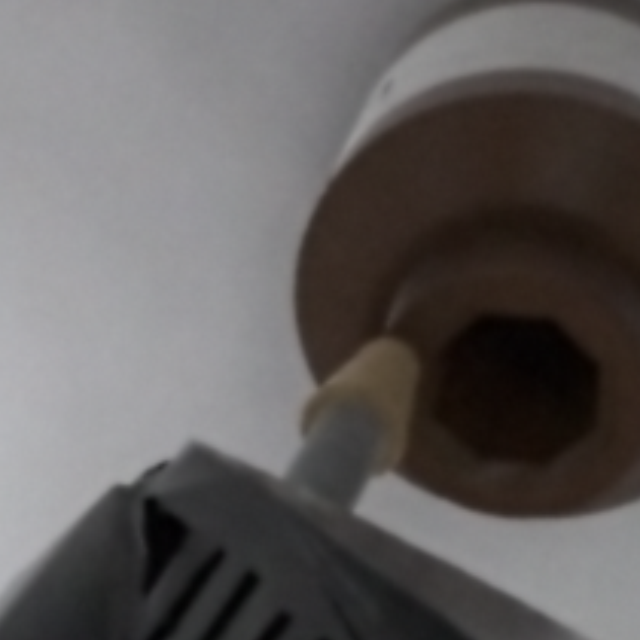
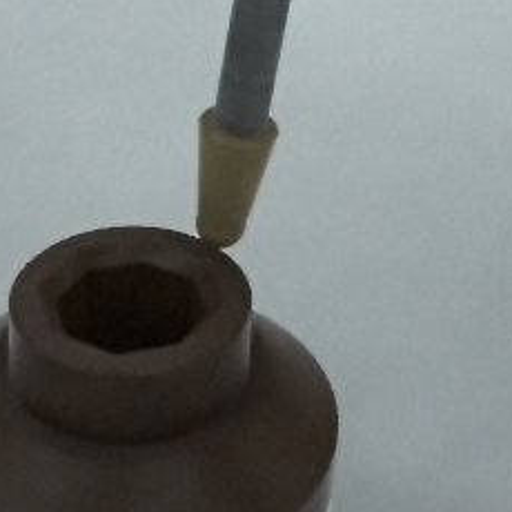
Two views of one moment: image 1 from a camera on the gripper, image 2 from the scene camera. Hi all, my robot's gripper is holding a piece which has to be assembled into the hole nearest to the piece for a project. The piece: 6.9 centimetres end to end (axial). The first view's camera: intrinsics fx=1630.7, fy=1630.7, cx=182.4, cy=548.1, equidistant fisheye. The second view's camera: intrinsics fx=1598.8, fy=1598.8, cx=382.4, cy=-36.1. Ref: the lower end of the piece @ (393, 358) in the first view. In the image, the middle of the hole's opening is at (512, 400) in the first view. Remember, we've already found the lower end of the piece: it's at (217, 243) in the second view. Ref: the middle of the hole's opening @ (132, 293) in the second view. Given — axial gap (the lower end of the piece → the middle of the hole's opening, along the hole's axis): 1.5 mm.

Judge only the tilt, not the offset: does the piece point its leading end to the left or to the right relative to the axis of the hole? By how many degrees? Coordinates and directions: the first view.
right, 4 deg
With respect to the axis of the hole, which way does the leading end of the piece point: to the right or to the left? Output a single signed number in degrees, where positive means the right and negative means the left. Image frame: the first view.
4
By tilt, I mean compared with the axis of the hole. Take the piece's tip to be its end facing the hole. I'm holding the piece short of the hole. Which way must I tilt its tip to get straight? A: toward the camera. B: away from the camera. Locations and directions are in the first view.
A
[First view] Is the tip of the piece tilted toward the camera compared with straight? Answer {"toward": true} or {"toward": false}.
{"toward": false}
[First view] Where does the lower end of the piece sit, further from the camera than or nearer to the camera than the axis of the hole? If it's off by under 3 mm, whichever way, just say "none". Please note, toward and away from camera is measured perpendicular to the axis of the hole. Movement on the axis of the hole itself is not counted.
none
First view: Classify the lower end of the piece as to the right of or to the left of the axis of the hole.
left
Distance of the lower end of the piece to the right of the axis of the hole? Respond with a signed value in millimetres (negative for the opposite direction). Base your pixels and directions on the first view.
-9.5
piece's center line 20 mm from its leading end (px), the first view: (327, 476)
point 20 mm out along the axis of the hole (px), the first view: (484, 549)
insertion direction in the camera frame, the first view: [0.26, -0.56, 0.78]
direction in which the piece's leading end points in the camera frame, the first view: [0.33, -0.48, 0.81]
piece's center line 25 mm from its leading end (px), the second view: (260, 10)
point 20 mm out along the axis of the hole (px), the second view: (137, 104)
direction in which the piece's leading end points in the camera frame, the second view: [-0.19, 0.89, 0.40]
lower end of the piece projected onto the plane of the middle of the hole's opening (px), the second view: (216, 256)
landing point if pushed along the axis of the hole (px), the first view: (396, 348)
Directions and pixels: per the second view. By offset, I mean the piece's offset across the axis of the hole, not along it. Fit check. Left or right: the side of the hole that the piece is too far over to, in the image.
Right
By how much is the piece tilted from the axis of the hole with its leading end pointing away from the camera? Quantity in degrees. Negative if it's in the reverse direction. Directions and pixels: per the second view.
-1
